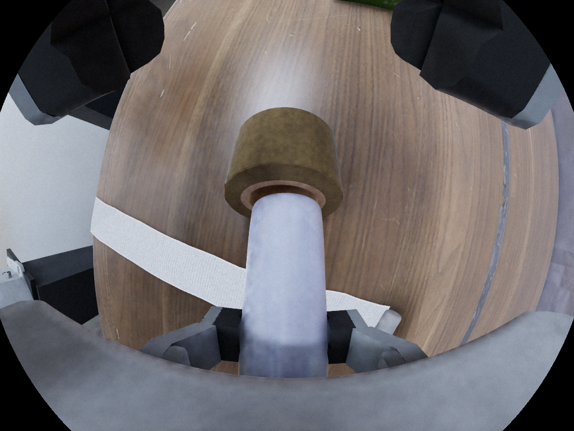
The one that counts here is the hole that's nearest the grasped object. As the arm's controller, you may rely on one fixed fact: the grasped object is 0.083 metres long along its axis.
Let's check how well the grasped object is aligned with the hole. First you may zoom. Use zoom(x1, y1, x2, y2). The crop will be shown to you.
zoom(100, 100, 430, 430)
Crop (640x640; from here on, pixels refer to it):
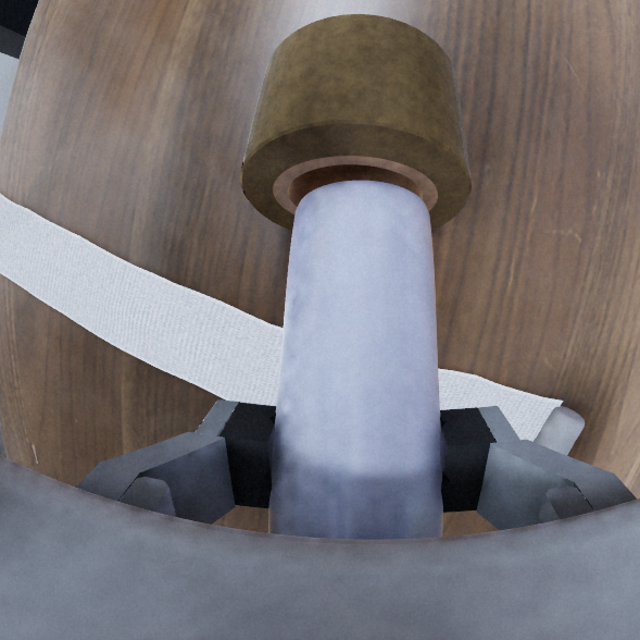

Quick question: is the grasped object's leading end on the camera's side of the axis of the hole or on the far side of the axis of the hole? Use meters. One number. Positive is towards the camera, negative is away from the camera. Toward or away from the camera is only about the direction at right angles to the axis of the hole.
-0.0006

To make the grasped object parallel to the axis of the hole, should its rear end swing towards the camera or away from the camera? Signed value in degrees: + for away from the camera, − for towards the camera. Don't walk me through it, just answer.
6

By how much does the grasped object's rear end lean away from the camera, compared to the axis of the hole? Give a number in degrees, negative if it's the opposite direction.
-6

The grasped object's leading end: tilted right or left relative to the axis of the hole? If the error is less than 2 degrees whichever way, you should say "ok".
ok

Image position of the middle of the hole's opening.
(355, 197)

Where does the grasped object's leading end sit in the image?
(362, 213)

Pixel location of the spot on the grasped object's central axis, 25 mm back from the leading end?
(360, 302)

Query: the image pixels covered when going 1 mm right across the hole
3.8

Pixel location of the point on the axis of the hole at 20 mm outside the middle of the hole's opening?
(351, 268)

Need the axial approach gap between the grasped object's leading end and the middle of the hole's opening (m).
0.0043

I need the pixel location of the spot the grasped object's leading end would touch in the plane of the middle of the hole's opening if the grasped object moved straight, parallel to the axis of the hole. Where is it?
(363, 199)
